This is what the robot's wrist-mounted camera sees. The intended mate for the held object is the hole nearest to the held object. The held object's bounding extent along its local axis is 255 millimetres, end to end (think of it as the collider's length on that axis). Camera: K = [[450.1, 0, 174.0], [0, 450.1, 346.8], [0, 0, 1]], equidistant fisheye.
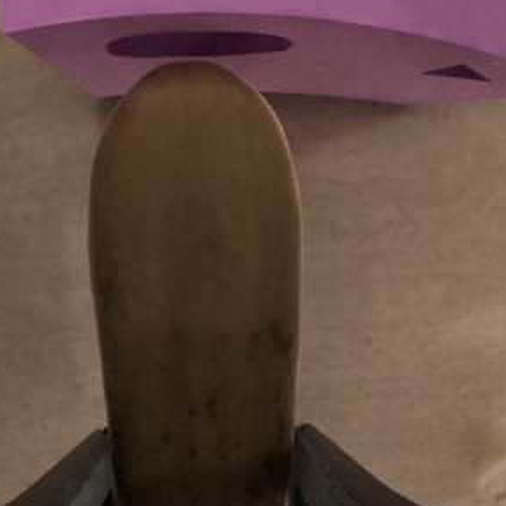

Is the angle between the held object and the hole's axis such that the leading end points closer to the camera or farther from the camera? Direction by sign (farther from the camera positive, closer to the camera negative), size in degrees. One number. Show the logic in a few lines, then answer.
If it were straight, the held object would be seen about 78° from end-on
It's seen about 75° from end-on
Its back end leans 78 - 75 = 3° closer to the camera, so its leading end points farther from the camera
Final answer: 3
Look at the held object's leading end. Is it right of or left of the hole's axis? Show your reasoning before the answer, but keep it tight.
Leading end at (188, 61), hole at (198, 45)
Gap along the axis ≈ 3.4 mm
Pushed straight in, it lands at (187, 43)
Its miss has a component of 11.5 px left
Scale that way ≈ 5.79 px/mm
Offset = 11.5 / 5.79 = 2.0 mm
Final answer: Left
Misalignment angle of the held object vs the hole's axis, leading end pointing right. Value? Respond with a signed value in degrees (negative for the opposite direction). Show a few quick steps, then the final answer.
Leading end at (188, 61)
50 mm back along its center line: (198, 335)
If it were straight, that would be at (197, 330)
The difference has a component of 1.8 px right
At about 5.27 px/mm, that's 1.8 / 5.27 = 0.3 mm
Its back end leans asin(0.3 / 50) = 0° that way
Final answer: 0
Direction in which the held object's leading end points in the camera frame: [-0.04, -0.93, -0.36]
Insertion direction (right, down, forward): [-0.04, -0.91, -0.41]
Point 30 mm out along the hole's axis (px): (204, 207)
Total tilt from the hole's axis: 3 deg
